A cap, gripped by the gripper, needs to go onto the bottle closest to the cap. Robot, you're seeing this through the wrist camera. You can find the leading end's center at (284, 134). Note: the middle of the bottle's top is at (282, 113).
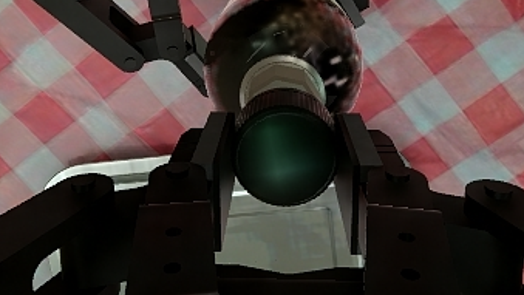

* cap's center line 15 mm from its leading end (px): (284, 155)
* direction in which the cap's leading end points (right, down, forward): [0.05, -0.20, 0.98]
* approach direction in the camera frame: [0.06, -0.22, 0.97]
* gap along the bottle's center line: 6.4 mm
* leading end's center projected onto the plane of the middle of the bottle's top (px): (284, 126)
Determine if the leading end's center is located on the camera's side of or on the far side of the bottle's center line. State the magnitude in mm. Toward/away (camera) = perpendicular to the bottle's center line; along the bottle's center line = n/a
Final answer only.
far side, 4.3 mm
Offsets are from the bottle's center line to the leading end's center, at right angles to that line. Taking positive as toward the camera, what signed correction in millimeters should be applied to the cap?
+4.3 mm
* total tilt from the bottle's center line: 1°
